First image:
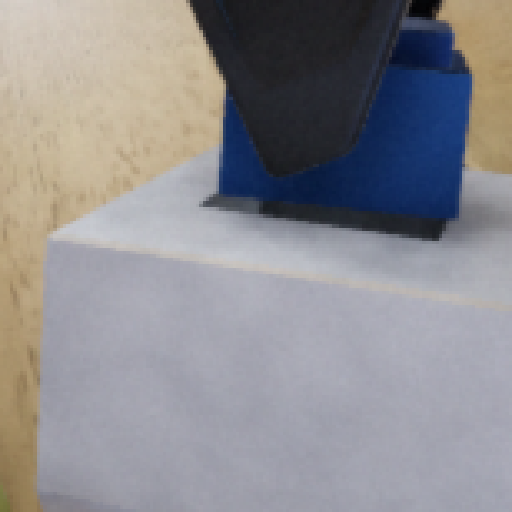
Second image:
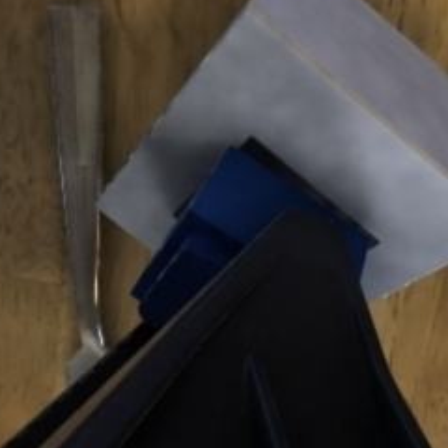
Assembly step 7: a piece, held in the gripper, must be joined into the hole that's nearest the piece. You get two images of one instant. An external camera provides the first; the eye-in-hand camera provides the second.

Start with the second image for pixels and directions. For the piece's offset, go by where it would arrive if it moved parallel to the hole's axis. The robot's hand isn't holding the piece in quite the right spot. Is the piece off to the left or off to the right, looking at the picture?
It's off to the left.
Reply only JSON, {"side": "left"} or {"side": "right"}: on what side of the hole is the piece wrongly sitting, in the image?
{"side": "left"}
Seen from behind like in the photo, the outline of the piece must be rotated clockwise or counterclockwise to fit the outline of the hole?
clockwise
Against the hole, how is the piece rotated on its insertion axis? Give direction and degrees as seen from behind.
Anticlockwise 7°
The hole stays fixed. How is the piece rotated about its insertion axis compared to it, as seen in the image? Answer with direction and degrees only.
counterclockwise 7 degrees
